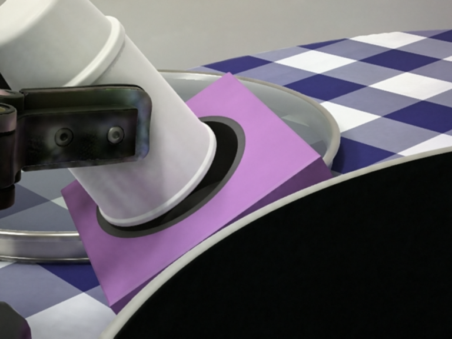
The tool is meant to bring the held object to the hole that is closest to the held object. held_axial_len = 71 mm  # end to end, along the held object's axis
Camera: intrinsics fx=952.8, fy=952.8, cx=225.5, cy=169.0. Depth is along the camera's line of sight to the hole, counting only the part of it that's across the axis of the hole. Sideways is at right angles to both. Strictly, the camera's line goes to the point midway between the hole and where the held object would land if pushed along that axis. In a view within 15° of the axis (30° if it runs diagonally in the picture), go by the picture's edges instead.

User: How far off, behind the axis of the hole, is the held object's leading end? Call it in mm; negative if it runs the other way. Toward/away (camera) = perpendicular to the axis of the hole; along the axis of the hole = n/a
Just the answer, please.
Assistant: -0.9
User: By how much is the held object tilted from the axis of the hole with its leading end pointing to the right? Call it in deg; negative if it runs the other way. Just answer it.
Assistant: 3
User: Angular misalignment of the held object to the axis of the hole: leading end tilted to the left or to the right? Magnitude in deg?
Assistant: right, 3°
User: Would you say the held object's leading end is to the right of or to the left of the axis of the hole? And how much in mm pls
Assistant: left, 2.8 mm
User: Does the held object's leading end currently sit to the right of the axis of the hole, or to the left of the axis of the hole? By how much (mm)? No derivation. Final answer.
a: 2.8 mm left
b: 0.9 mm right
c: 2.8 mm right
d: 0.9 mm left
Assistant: a
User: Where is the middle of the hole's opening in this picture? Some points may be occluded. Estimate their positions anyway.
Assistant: (168, 174)
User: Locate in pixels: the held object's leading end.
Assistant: (158, 174)
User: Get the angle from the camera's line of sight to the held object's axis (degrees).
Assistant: 62°
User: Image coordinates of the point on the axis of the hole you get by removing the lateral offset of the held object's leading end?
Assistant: (164, 167)
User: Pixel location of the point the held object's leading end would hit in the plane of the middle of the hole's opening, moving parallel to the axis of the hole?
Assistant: (162, 180)
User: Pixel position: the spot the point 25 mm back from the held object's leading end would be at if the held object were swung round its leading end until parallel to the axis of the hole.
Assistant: (116, 115)
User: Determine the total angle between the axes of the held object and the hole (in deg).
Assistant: 3°
